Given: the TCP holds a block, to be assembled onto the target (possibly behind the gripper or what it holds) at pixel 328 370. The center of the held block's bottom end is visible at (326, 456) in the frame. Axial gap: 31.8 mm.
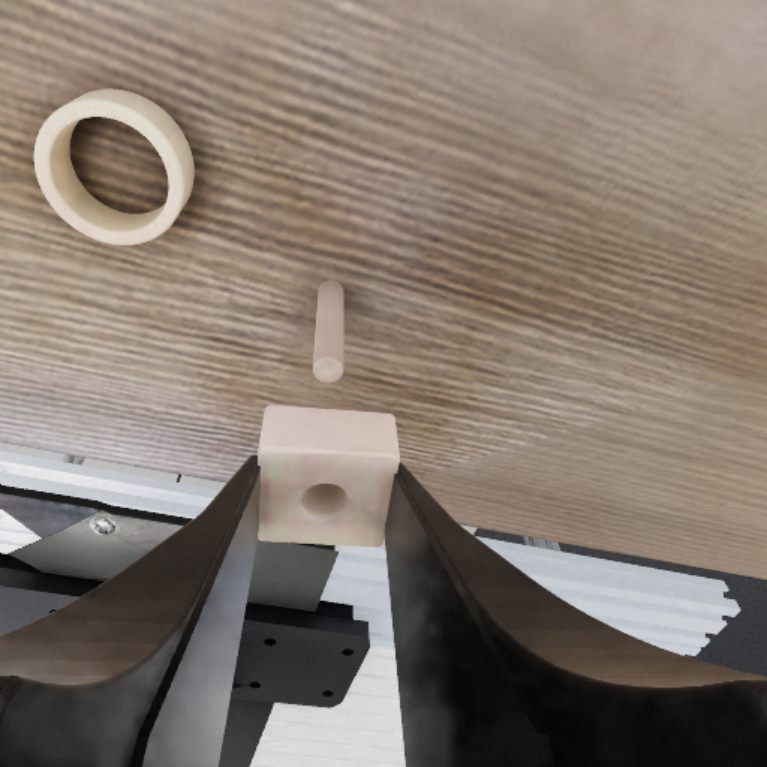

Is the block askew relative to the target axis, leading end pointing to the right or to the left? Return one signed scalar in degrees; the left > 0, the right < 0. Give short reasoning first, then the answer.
Leading end at (326, 456)
10 mm back along its center line: (325, 484)
If it were straight, that would be at (325, 485)
The difference has a component of 0.2 px to the right
At about 4.38 px/mm, that's 0.2 / 4.38 = 0.0 mm
Its tail end leans asin(0.0 / 10) = 0° that way
Answer: 0

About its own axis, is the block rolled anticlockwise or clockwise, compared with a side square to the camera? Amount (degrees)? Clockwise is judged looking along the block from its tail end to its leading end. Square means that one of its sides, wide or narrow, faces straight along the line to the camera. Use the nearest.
clockwise, 4 deg

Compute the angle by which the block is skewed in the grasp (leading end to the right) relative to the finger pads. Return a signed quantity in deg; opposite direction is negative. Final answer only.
+1

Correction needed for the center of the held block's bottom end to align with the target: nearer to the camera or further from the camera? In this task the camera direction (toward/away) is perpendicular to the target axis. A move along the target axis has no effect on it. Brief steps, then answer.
Leading end at (326, 456), target at (328, 370)
Gap along the axis ≈ 31.8 mm
Pushed straight on, it lands at (328, 381)
Its miss has a component of 11.2 px further from the camera
Scale that way ≈ 2.94 px/mm
Offset = 11.2 / 2.94 = 3.8 mm
Answer: nearer
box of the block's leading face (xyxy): [261, 403, 396, 502]
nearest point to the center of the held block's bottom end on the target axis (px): (325, 444)
